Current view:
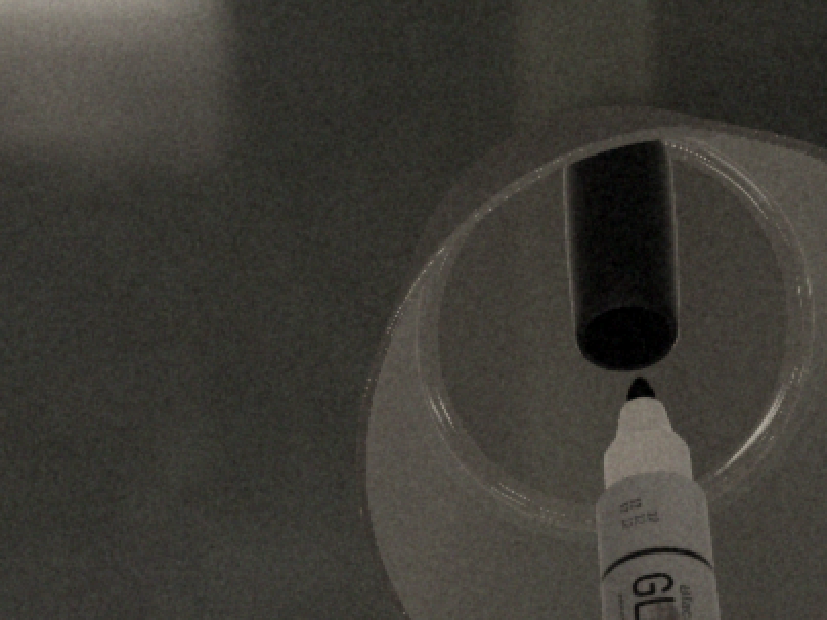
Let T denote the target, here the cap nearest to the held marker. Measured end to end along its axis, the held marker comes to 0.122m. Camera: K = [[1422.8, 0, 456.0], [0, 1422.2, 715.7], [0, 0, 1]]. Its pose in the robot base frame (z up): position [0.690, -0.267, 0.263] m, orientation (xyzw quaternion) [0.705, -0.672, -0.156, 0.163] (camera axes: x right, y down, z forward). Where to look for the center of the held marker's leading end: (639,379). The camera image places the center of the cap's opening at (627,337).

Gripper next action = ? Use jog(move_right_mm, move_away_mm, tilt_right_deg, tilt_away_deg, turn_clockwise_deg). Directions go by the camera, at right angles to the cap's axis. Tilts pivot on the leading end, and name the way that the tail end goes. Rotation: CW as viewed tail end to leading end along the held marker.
jog(-1.5, 0.6, -1, 1, 0)

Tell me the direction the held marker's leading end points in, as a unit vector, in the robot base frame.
[0.56, 0.03, -0.83]

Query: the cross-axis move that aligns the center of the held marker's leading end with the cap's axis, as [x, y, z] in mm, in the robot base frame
[-0.7, 1.4, -0.5]

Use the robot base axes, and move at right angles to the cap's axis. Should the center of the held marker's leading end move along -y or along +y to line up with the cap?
+y

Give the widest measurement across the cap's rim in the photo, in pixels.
87

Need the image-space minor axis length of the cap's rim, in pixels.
60

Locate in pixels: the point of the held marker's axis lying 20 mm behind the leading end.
(648,483)

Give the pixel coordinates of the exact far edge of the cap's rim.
(628,367)

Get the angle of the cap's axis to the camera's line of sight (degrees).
47

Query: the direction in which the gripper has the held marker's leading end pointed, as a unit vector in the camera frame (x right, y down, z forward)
[0.00, -0.87, 0.50]

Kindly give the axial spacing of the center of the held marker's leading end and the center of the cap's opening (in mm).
9

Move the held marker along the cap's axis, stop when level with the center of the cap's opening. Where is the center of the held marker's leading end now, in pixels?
(636,333)

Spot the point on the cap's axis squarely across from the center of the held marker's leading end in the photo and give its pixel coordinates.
(629,382)

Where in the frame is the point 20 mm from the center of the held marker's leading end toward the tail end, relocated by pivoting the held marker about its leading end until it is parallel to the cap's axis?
(646,485)

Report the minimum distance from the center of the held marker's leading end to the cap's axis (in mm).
2
